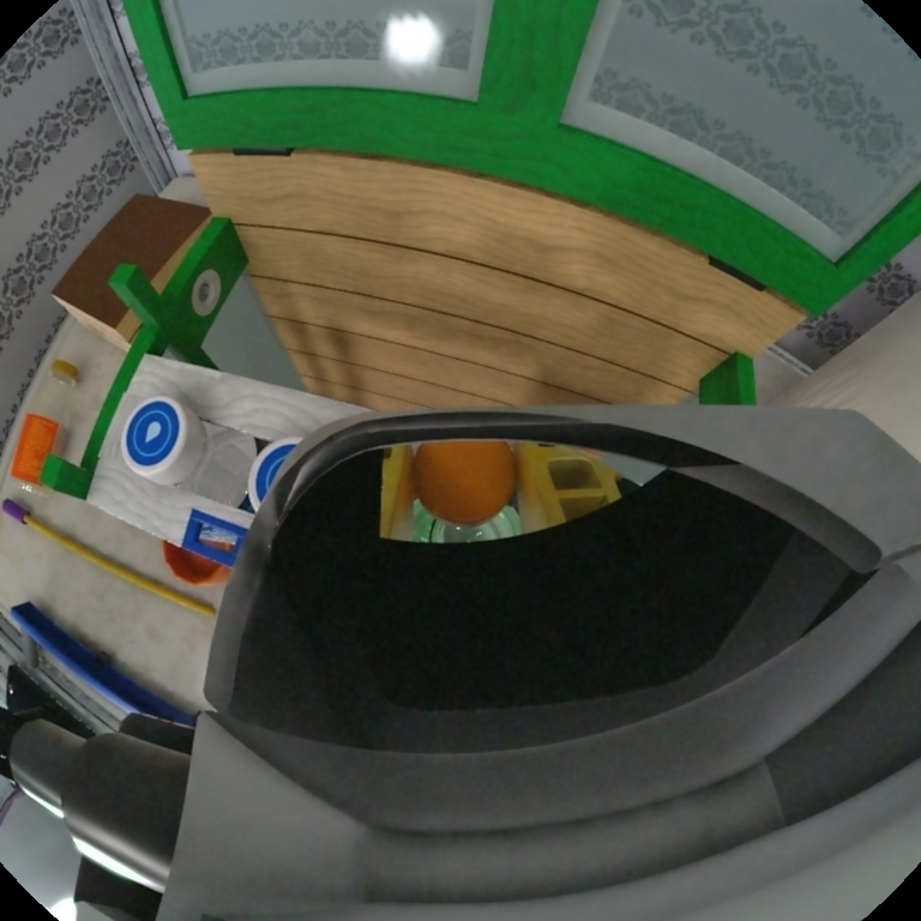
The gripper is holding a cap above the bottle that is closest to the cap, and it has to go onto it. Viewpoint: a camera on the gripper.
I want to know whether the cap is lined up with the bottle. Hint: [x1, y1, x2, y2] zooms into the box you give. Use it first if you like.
[350, 290, 630, 570]
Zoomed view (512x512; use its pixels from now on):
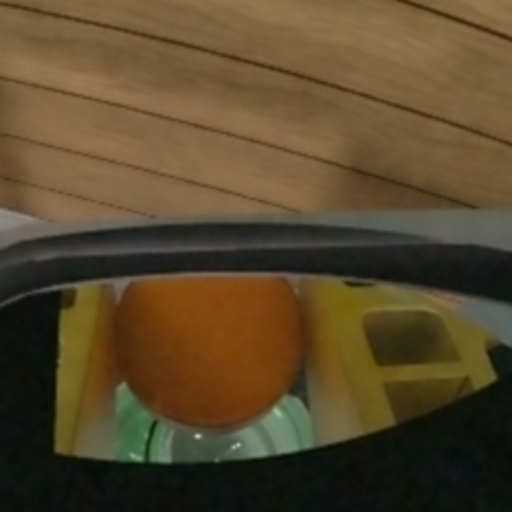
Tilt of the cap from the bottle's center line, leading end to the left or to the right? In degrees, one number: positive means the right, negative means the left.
+6
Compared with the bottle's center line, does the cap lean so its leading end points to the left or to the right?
right
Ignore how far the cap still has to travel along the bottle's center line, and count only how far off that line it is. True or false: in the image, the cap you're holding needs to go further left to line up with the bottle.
False
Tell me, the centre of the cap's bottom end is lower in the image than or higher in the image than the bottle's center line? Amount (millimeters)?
17.1 mm higher
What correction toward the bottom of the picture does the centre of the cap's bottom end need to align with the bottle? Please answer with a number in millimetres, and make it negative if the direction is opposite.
+17.1
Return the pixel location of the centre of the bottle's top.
(235, 451)
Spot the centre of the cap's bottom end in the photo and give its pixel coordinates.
(208, 346)
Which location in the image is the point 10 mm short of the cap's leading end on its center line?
(209, 333)
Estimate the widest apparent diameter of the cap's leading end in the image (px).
180
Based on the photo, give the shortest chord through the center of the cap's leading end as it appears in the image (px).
176
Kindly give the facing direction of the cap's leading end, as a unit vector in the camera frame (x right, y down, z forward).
[0.00, 0.23, 0.97]
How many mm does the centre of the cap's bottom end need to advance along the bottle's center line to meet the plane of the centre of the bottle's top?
Can't tell exactly from nearly end-on: probably 0 to 14 mm. A look from the side would help.
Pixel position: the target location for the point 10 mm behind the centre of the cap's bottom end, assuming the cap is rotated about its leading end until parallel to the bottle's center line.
(215, 331)
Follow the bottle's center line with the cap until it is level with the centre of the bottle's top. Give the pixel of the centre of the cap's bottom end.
(206, 350)
